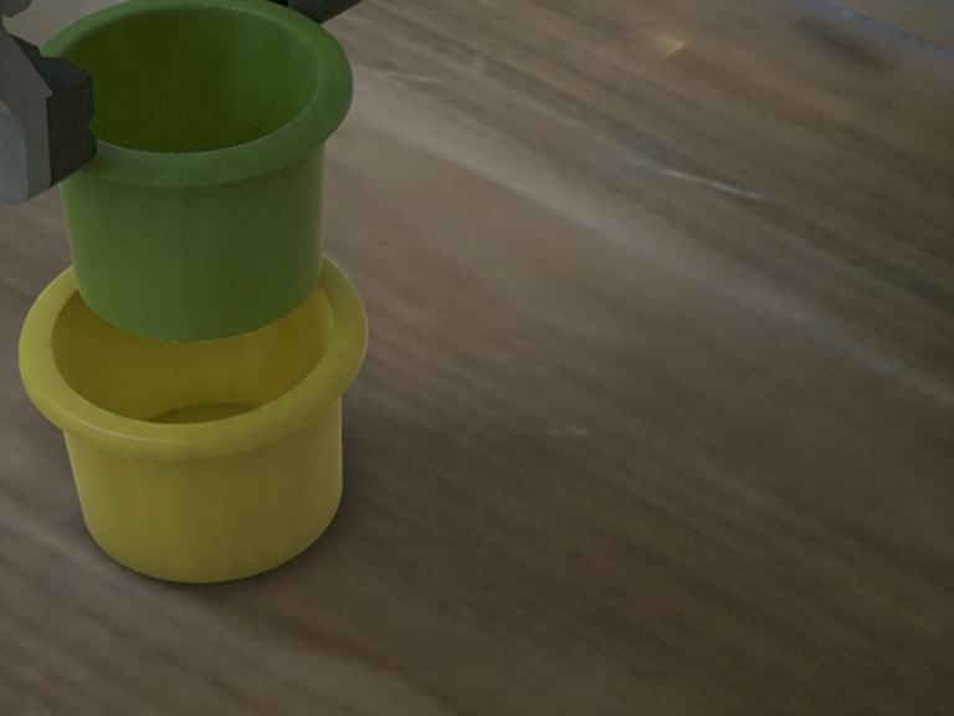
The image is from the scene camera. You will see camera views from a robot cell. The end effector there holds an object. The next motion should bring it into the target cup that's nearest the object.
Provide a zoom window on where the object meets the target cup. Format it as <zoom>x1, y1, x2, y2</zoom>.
<zoom>0, 0, 570, 570</zoom>
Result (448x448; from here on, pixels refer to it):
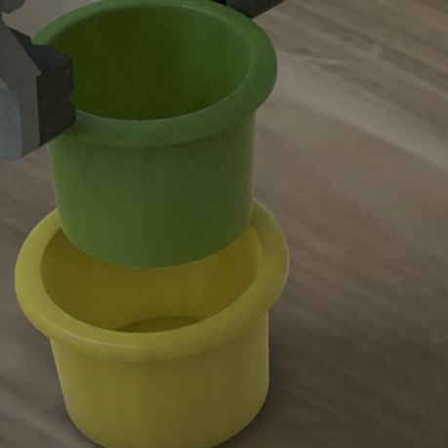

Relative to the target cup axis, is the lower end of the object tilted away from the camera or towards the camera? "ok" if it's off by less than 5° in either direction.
ok

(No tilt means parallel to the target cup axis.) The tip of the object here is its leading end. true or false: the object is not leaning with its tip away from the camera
true

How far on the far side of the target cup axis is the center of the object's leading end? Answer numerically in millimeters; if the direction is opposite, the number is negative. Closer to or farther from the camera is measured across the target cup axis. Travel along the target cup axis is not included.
10

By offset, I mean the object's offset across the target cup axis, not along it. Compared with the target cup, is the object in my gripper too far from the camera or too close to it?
It's too far from the camera.

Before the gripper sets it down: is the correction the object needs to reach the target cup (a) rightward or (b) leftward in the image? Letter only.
b

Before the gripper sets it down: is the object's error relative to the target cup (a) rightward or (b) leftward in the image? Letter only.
a

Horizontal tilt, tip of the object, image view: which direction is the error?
Left
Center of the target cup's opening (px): (150, 257)
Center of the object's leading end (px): (156, 211)
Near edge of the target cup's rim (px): (159, 330)
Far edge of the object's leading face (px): (149, 156)
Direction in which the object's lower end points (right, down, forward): [0.01, 0.79, 0.61]
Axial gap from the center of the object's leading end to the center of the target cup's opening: 4 mm
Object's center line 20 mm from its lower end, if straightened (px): (146, 132)
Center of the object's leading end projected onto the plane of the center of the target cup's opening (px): (158, 226)
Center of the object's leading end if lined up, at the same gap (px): (148, 242)
